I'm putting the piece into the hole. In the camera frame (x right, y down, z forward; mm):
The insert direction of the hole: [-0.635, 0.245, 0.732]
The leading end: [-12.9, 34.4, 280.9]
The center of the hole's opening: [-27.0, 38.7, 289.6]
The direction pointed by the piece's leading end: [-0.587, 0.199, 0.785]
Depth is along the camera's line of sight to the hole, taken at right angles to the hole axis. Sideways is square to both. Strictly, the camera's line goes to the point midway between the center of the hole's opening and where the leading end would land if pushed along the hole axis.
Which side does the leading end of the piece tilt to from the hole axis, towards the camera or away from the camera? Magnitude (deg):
4° away
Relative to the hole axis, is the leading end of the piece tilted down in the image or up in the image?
Up
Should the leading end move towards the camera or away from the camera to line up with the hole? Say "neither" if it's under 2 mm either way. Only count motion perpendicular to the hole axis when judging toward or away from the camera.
Towards
